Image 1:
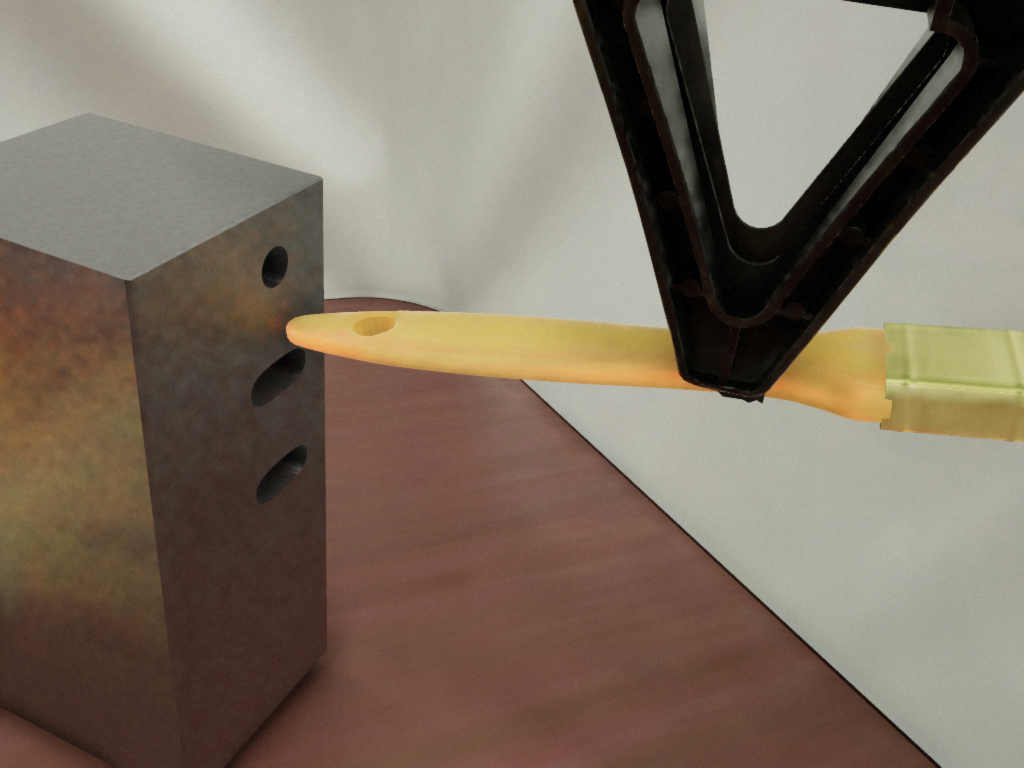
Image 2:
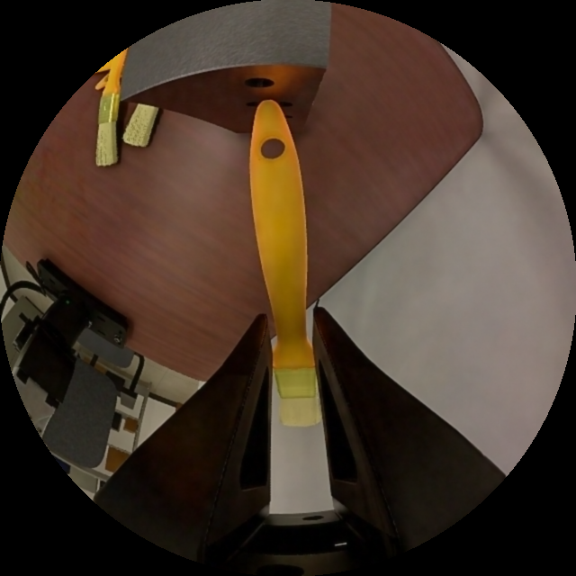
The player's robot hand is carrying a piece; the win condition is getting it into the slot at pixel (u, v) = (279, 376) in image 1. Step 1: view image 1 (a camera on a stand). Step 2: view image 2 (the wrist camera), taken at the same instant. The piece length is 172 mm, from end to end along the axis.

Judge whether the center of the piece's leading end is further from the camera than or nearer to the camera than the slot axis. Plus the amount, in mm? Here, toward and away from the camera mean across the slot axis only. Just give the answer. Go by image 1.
nearer, 5.6 mm
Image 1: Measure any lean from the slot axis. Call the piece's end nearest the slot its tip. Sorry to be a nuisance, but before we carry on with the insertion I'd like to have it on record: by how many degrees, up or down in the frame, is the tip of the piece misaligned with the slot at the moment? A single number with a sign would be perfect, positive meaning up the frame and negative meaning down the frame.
-13°
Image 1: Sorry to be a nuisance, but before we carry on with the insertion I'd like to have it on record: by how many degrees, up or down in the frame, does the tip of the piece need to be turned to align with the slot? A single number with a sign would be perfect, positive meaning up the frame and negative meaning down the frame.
+13°
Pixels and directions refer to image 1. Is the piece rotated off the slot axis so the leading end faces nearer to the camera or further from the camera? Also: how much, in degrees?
nearer, 2 degrees
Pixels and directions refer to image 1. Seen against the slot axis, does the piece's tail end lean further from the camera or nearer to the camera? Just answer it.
further
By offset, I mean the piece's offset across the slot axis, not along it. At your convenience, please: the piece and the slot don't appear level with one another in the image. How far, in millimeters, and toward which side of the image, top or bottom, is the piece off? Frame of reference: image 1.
Toward the top, 8.9 mm
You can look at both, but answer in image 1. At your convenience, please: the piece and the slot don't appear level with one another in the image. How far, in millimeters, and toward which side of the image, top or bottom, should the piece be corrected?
Toward the bottom, 8.9 mm
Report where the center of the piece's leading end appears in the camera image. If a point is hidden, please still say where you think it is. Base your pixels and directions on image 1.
(288, 329)
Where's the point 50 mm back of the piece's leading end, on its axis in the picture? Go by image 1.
(552, 349)
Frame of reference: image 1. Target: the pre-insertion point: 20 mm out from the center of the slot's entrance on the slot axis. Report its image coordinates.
(369, 409)
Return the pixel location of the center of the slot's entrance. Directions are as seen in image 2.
(268, 104)
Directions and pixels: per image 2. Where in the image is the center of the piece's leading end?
(267, 100)
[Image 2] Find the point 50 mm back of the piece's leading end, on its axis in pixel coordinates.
(282, 248)
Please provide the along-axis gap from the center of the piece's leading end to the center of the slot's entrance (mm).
1.8 mm
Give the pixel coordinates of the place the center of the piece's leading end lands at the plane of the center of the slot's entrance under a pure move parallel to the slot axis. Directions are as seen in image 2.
(268, 96)
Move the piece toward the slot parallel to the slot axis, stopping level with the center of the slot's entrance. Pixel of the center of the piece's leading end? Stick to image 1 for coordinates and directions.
(280, 326)
